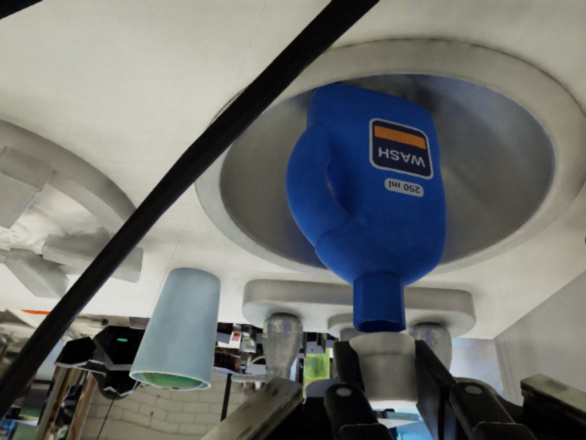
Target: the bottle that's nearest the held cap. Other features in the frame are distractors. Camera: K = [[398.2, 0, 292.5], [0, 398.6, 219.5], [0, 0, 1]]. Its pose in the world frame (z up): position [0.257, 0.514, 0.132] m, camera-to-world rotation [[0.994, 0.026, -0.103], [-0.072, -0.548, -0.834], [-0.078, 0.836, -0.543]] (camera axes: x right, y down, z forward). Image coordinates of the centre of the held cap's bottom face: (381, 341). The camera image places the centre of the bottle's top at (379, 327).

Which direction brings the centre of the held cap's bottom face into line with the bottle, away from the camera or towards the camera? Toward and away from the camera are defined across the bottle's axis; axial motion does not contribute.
Towards

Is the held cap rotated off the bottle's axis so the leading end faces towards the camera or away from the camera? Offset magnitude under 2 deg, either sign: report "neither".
neither

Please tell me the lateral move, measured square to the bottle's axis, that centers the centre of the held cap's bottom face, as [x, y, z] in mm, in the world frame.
[-1.1, 5.8, 0.0]

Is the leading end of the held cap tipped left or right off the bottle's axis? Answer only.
Left

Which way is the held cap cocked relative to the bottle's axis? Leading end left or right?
Left

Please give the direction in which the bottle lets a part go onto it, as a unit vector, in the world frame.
[0.00, 0.00, -1.00]

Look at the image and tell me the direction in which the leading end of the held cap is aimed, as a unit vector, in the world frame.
[-0.07, 0.01, -1.00]
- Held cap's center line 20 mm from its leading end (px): (387, 396)
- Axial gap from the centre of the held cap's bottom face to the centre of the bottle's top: 3.6 mm
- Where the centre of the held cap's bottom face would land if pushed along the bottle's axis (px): (380, 332)
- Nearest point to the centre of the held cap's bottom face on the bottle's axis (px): (379, 336)
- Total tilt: 4 deg
